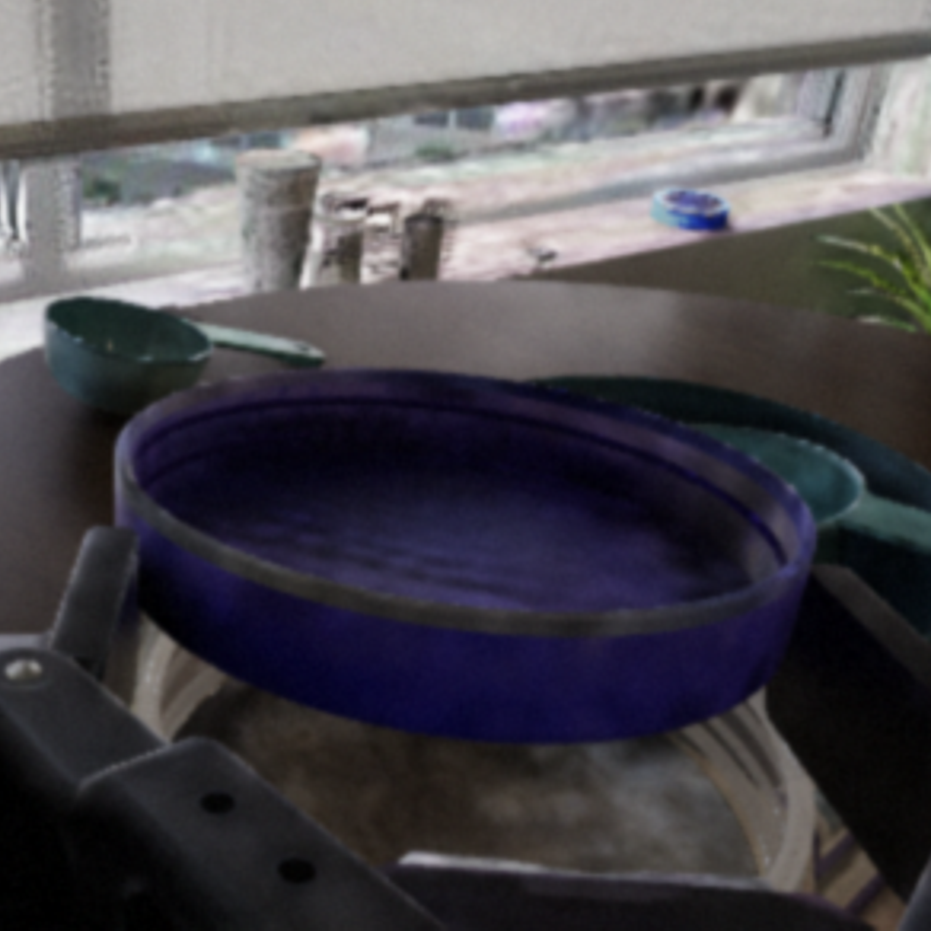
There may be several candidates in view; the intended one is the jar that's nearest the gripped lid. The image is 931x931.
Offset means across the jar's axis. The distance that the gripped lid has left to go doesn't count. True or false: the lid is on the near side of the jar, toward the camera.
False
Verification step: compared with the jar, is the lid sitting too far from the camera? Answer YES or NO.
YES
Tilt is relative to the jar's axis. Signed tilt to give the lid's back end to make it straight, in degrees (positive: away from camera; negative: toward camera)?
-9°
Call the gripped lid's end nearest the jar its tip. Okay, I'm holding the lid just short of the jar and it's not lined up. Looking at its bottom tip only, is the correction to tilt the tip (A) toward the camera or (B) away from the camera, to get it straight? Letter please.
B
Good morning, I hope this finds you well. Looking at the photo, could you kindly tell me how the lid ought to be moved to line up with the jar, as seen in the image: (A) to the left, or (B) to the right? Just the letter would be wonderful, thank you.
B
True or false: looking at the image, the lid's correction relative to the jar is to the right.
True
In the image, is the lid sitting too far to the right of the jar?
No
